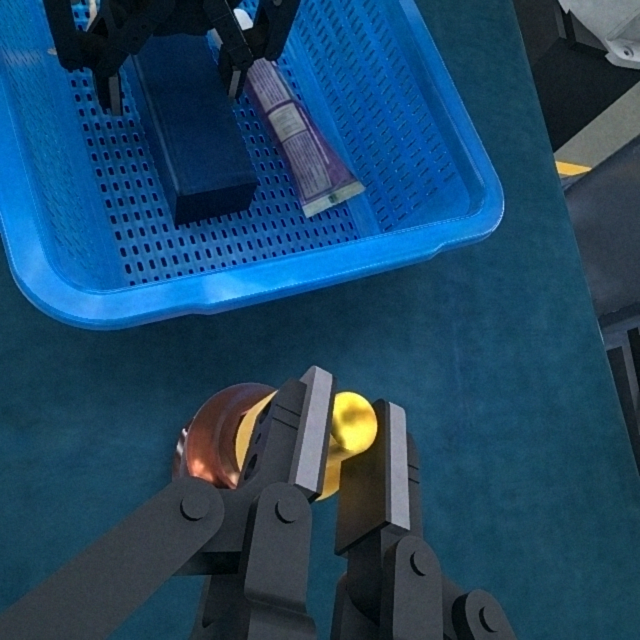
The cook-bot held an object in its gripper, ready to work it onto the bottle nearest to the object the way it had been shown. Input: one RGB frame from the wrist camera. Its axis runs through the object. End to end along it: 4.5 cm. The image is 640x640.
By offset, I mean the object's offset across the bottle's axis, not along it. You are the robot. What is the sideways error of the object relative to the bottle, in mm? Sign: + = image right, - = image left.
+2 mm
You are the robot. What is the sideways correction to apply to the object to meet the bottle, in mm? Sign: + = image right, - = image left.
-2 mm
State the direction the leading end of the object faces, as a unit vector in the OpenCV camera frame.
[-0.45, 0.37, 0.81]
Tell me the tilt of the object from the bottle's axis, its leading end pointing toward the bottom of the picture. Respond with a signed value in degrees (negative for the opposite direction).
4.4
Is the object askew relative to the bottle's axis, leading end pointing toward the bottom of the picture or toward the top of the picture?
Down
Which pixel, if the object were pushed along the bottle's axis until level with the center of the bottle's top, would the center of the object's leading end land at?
[272, 453]
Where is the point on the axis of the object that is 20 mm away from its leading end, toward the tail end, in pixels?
[311, 438]
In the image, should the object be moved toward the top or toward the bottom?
Top
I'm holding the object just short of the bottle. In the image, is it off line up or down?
down
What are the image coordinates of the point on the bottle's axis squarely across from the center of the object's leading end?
[280, 432]
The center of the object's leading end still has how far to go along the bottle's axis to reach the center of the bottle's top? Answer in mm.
Unclear when looking along the axis: about 8 to 29 mm. A look from the side would help.
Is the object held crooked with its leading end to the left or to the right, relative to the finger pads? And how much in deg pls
0.6° left
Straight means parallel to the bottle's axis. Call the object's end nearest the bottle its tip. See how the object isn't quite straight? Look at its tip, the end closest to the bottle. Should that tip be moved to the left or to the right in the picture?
Right
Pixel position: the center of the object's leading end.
[285, 448]
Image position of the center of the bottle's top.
[268, 438]
